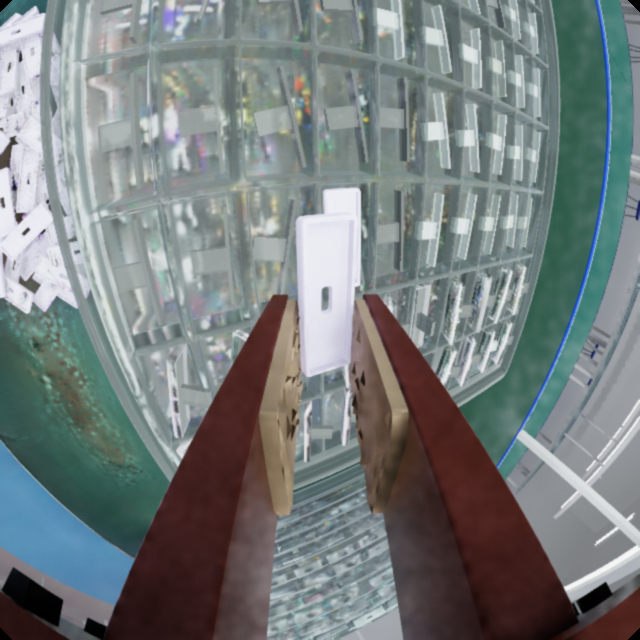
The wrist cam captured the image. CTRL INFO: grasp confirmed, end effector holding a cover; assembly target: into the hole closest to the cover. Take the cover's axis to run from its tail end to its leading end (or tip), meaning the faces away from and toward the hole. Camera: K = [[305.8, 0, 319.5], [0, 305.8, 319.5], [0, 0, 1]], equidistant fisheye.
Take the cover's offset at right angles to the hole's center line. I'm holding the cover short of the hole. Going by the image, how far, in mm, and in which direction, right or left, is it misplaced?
4.4 mm, left
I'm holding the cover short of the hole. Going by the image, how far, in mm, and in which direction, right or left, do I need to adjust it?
4.4 mm, right
